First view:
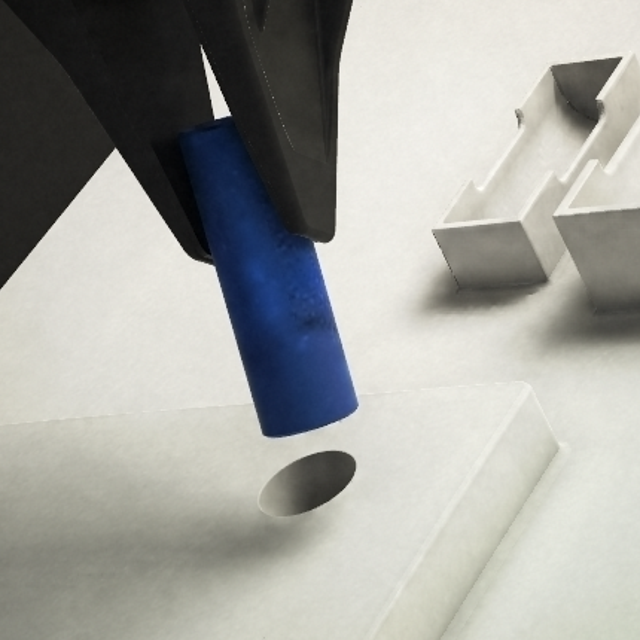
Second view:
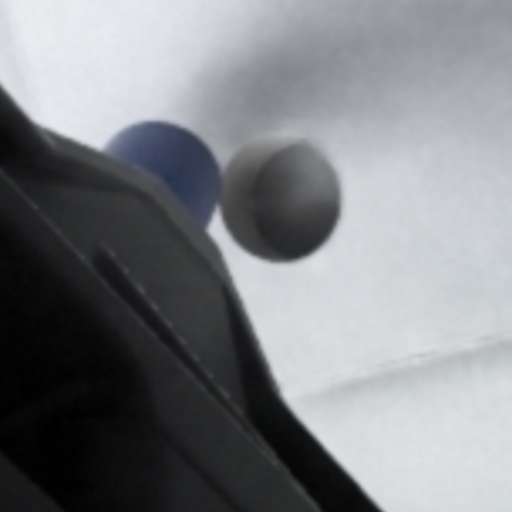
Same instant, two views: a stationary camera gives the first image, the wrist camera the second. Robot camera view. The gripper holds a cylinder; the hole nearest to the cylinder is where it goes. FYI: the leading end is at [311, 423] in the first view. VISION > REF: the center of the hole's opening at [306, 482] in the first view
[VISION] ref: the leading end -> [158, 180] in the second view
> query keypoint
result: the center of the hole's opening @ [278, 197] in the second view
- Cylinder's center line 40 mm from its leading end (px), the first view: [240, 175]
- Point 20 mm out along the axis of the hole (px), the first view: [258, 381]
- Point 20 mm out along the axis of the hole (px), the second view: [228, 193]
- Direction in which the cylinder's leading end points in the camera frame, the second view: [0.20, -0.30, 0.93]
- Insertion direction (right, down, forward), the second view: [0.40, 0.02, 0.92]
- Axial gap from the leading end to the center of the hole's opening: 14.6 mm
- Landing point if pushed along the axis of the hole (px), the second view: [198, 184]
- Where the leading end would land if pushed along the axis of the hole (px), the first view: [347, 498]

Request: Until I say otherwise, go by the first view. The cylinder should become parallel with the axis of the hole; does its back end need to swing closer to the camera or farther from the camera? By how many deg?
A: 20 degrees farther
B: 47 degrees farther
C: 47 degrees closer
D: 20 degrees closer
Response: D

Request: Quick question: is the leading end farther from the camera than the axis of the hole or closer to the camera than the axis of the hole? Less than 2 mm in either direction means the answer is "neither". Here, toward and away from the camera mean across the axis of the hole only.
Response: Closer

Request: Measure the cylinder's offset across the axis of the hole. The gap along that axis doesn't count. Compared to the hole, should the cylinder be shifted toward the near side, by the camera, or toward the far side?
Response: Toward the far side, 10.3 mm.

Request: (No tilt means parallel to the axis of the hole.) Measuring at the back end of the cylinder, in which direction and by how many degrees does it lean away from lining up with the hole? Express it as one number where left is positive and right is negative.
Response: -9°

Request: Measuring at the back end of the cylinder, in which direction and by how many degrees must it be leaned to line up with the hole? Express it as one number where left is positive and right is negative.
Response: +9°

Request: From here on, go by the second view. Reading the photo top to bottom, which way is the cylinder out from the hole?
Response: Toward the top

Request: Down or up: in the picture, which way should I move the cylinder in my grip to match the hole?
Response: down
